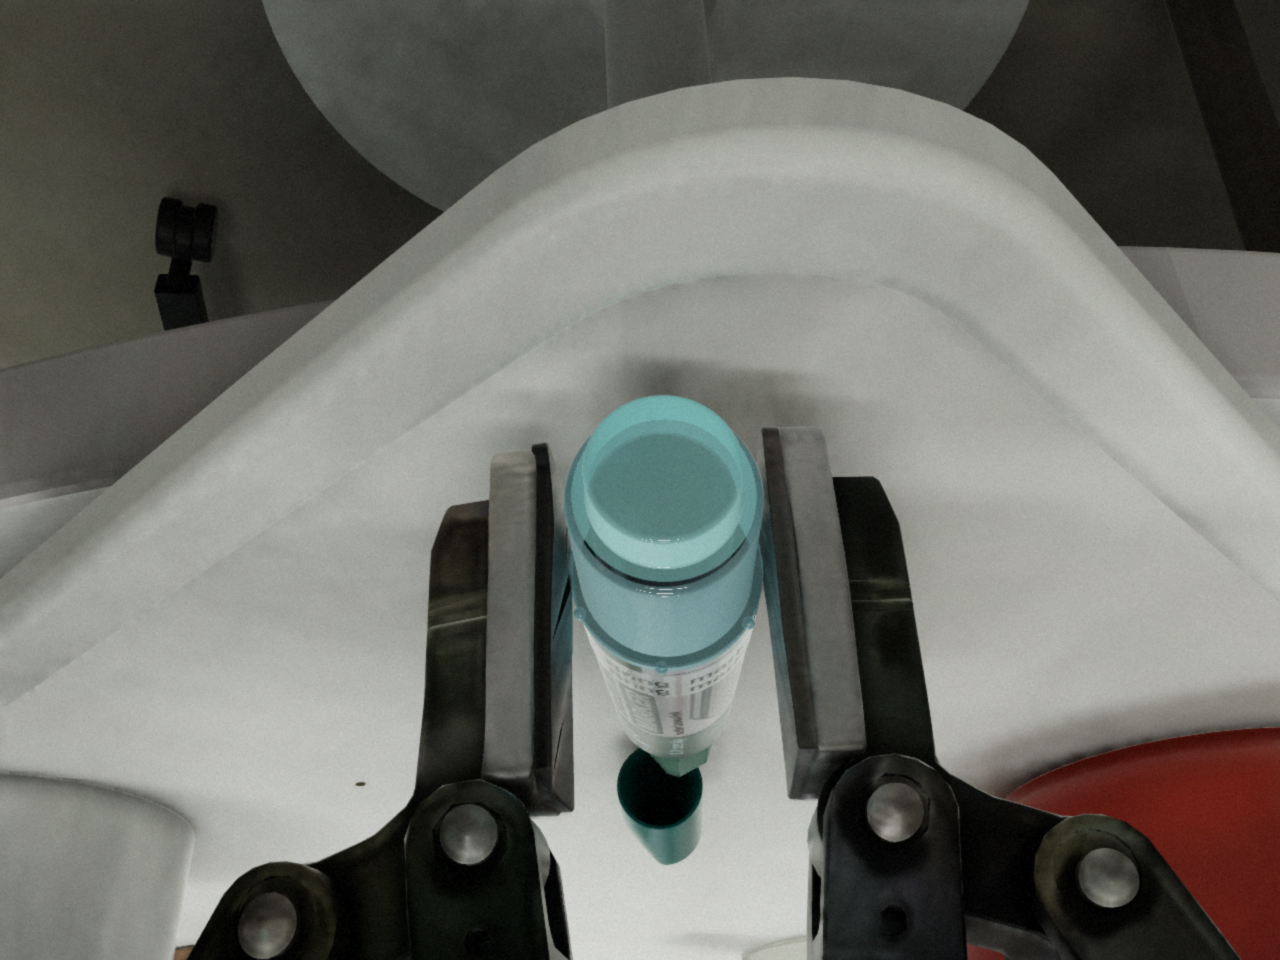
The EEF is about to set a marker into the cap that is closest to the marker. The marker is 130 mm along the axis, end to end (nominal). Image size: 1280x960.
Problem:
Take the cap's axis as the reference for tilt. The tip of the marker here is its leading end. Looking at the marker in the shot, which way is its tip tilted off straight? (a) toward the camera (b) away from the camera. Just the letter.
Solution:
b

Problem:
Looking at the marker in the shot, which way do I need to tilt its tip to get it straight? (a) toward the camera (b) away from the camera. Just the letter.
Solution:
a

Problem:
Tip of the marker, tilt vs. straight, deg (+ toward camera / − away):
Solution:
-8.6°

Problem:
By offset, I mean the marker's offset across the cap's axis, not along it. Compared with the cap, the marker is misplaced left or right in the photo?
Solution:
Right

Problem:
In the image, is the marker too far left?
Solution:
No

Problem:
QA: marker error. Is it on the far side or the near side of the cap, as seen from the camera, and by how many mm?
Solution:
Far side, 3.0 mm

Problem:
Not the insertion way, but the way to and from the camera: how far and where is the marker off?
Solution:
3.0 mm too far from the camera

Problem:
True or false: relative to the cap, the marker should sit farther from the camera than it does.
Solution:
False
